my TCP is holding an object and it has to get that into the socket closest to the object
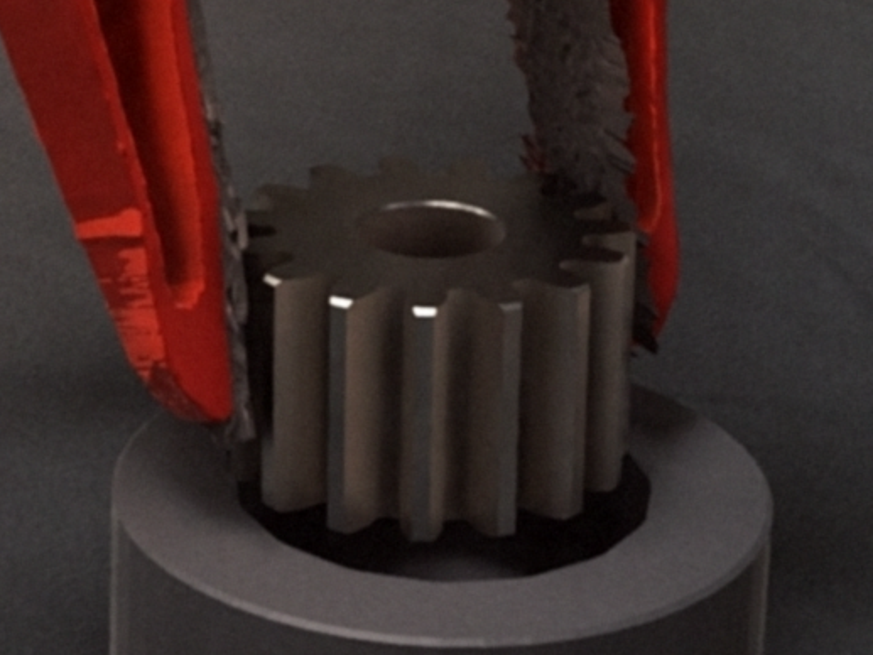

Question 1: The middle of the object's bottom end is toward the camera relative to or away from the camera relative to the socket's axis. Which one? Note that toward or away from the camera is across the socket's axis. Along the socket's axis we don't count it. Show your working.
Bottom at [424, 455], socket at [443, 485]
Gap along the axis ≈ 2.0 mm
Pushed straight in, it lands at [424, 473]
Its miss has a component of 11.5 px away from the camera
Scale that way ≈ 4.25 px/mm
Offset = 11.5 / 4.25 = 2.7 mm
Answer: Away
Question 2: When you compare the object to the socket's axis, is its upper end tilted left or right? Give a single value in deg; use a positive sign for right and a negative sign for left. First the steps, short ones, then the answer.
Bottom at [424, 455]
20 mm back along its center line: [428, 279]
If it were straight, that would be at [432, 281]
The difference has a component of 3.5 px left
At about 9.71 px/mm, that's 3.5 / 9.71 = 0.4 mm
Its upper end leans asin(0.4 / 20) = 1° that way, so its bottom points right
Answer: -1
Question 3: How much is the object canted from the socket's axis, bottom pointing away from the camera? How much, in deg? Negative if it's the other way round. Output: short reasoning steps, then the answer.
If it were straight, the object would be seen about 64° from end-on
It's seen about 65° from end-on
Its upper end leans 65 - 64 = 1° away from the camera, so its bottom points toward the camera
Answer: -1
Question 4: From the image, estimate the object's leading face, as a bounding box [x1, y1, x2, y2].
[223, 374, 626, 543]
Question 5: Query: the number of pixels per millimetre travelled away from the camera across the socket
4.3
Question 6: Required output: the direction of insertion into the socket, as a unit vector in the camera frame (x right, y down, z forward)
[-0.06, 0.90, 0.43]
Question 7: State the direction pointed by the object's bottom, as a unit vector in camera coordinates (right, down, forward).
[-0.04, 0.91, 0.41]
